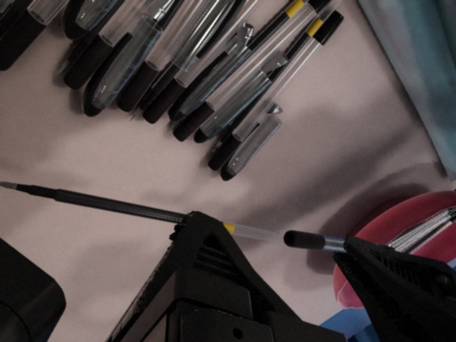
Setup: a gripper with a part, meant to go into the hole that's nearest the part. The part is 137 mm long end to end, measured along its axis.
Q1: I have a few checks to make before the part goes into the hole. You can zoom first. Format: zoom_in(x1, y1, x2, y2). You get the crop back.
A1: zoom_in(230, 180, 330, 280)
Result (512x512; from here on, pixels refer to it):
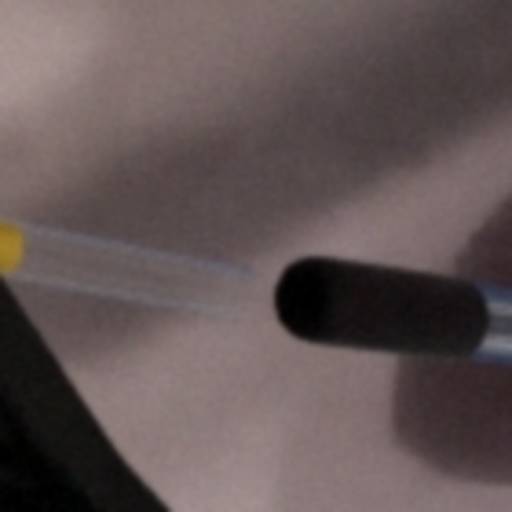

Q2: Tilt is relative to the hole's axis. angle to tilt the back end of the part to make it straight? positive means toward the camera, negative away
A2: +5°
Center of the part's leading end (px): (245, 295)
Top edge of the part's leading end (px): (249, 268)
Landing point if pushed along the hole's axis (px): (300, 304)
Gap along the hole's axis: 9 mm

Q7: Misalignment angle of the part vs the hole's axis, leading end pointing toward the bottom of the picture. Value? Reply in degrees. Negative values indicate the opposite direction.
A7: 1
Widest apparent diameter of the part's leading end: 54 px
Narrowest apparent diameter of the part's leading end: 36 px
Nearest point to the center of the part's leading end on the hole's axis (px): (248, 288)
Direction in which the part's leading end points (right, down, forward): [0.81, 0.24, 0.54]
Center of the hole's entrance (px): (303, 297)
